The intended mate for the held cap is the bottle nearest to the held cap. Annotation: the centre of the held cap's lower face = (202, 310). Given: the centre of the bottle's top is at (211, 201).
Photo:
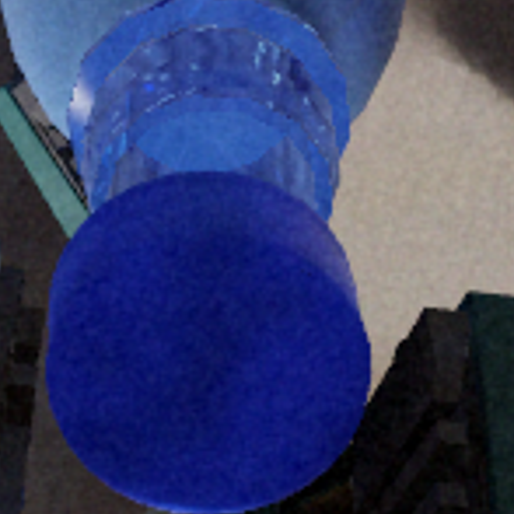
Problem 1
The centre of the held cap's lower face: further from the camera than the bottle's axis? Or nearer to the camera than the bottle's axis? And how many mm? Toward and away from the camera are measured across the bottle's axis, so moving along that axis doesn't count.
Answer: further, 5.2 mm
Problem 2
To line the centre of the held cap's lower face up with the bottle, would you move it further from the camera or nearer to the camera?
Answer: nearer
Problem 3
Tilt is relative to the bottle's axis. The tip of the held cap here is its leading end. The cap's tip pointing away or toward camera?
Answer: away
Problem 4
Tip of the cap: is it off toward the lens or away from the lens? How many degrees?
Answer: Away from the lens, 7°
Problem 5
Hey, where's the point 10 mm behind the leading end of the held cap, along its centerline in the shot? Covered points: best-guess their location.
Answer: (207, 367)
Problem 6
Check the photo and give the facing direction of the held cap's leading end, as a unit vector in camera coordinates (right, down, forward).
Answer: [0.01, -0.42, 0.91]
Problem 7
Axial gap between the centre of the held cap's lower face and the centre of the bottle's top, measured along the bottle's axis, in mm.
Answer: 11.0 mm
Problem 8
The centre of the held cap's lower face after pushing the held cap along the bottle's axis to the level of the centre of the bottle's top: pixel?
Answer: (200, 245)
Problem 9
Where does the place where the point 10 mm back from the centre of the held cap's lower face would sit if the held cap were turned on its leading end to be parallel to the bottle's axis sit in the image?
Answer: (204, 379)
